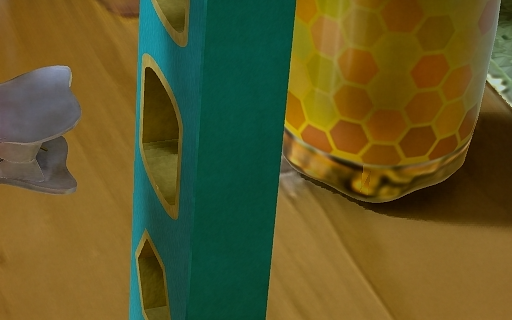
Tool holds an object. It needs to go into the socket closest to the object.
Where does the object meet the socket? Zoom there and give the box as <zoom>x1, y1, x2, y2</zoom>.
<zoom>0, 0, 300, 300</zoom>
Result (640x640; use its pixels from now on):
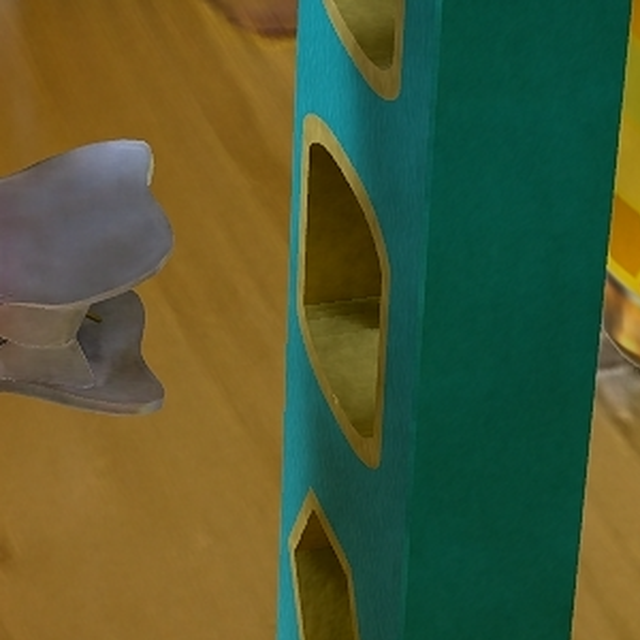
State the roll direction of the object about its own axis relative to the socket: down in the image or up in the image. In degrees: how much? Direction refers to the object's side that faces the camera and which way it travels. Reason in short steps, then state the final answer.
Across its leading end, its midline runs from (153, 361) to (164, 184)
Matched to the socket, that would run from (156, 372) to (161, 174)
So it's rolled about 8° down in the image
=> 8° down
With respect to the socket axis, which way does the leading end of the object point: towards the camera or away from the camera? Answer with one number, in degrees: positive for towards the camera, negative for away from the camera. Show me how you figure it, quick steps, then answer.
Leading end at (159, 275)
10 mm back along its center line: (83, 280)
If it were straight, that would be at (84, 285)
The difference has a component of 0.9 px away from the camera
At about 1.48 px/mm, that's 0.9 / 1.48 = 0.6 mm
Its back end leans asin(0.6 / 10) = 3° that way, so its leading end points towards the camera
=> 3
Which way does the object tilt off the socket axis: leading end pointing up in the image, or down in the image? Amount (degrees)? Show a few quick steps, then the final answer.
Leading end at (159, 275)
10 mm back along its center line: (83, 280)
If it were straight, that would be at (84, 285)
The difference has a component of 4.4 px up in the image
At about 7.62 px/mm, that's 4.4 / 7.62 = 0.6 mm
Its back end leans asin(0.6 / 10) = 3° that way, so its leading end points down in the image
=> 3° down
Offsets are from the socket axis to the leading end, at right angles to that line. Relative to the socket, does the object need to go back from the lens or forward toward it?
Back from the lens, 2.8 mm.
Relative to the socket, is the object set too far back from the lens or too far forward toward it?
Too far forward toward the lens, 2.8 mm.
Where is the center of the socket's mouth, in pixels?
(341, 290)
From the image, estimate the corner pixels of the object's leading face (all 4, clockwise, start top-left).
(149, 129), (179, 241), (168, 419), (140, 306)
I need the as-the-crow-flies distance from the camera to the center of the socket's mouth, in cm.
46.1 cm
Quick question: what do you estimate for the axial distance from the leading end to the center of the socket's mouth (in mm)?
25.2
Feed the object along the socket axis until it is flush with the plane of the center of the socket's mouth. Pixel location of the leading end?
(341, 250)
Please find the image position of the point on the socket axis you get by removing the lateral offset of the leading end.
(160, 315)
